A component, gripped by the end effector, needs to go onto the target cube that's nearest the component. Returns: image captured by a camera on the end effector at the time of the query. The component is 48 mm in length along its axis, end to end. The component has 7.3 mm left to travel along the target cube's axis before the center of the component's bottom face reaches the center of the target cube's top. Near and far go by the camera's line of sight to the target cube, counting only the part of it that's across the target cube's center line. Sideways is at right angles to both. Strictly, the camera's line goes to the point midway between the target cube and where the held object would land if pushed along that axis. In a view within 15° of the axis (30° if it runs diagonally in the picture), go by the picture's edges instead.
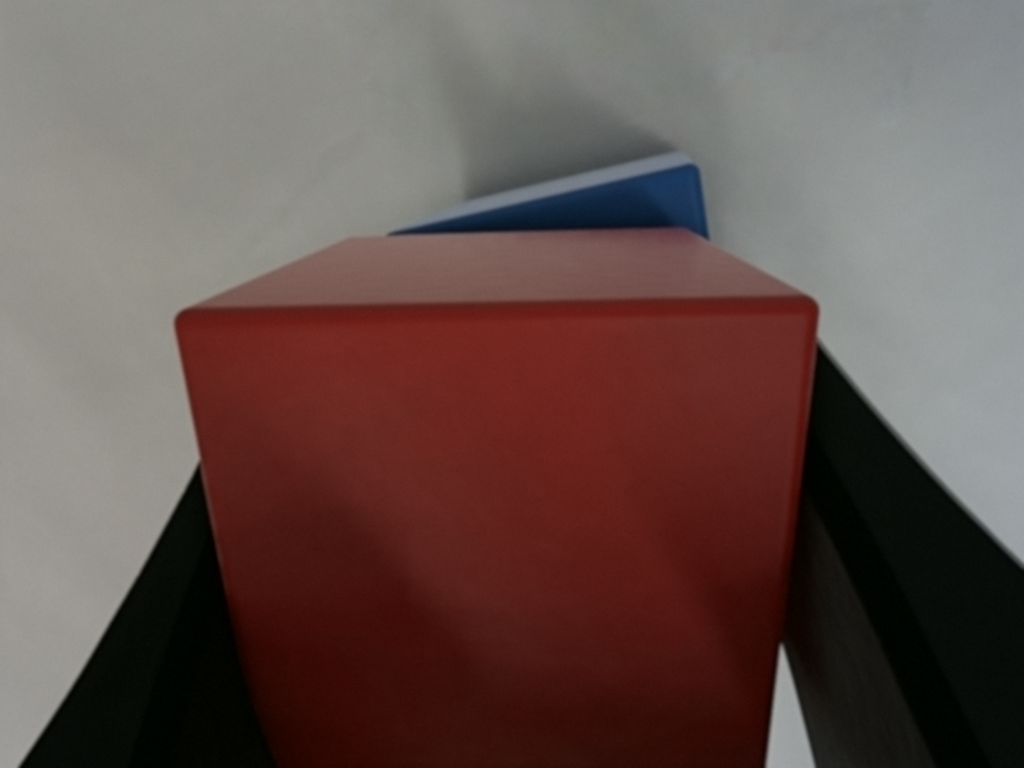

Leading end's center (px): (519, 387)
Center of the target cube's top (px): (562, 355)
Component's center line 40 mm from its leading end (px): (504, 525)
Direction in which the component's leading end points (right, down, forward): [0.05, -0.32, 0.95]
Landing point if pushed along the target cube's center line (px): (527, 371)
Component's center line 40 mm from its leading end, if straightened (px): (444, 535)
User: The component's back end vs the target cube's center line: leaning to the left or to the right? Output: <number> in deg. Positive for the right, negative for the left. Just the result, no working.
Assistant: 7
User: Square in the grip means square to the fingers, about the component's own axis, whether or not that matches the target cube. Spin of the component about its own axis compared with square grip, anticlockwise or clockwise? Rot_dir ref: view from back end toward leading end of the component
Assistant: Clockwise
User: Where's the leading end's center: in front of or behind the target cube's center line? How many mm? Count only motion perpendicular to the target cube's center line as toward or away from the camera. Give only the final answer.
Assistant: Behind, 4.8 mm
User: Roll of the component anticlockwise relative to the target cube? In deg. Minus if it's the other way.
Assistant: -11
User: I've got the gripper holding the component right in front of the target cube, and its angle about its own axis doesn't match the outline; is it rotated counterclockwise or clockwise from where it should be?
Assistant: It's rotated 11° clockwise from where it should be.
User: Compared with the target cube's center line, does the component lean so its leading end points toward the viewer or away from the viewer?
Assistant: Away
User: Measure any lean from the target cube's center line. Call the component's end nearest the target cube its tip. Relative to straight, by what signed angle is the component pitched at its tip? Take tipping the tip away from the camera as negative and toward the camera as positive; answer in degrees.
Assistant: -5°
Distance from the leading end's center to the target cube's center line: 6.3 mm
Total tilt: 9°
